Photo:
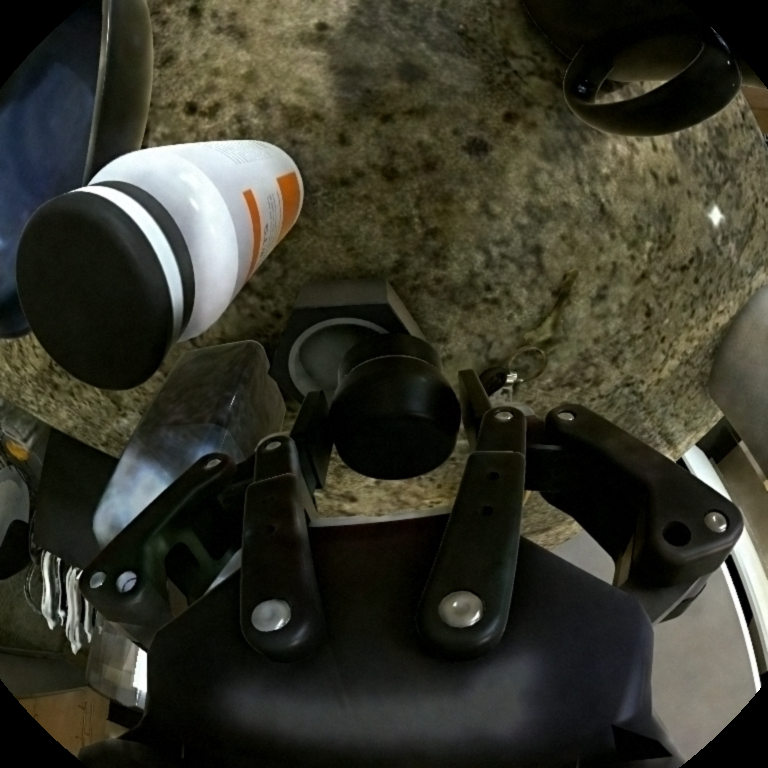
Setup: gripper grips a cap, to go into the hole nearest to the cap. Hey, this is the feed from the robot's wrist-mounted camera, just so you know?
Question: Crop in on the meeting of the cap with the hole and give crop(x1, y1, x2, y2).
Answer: crop(190, 170, 550, 530)
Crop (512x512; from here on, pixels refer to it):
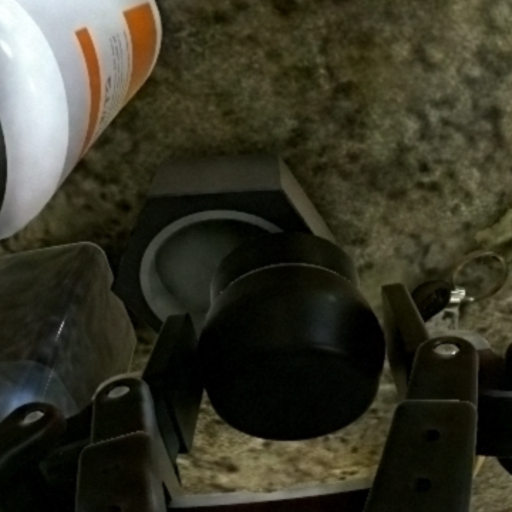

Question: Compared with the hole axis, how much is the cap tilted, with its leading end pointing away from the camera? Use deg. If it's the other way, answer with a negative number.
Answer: -4

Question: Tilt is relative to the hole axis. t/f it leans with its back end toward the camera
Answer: false

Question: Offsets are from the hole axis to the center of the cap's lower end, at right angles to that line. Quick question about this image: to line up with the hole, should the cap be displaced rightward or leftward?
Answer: It should be displaced leftward.

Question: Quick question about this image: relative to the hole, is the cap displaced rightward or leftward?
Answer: It's displaced rightward.

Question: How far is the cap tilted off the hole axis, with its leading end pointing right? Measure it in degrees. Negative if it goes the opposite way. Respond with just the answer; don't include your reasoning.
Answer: -1

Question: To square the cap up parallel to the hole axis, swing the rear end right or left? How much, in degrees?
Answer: left, 1°
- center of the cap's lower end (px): (285, 292)
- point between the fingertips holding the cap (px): (288, 325)
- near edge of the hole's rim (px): (221, 218)
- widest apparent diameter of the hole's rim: 152 px
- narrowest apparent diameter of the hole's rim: 120 px
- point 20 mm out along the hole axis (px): (220, 327)
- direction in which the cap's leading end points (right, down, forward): [-0.05, -0.69, 0.72]
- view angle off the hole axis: 38°
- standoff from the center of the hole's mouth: 2.8 mm
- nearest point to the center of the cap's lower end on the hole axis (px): (223, 290)
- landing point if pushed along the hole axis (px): (285, 286)
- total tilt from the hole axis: 4°
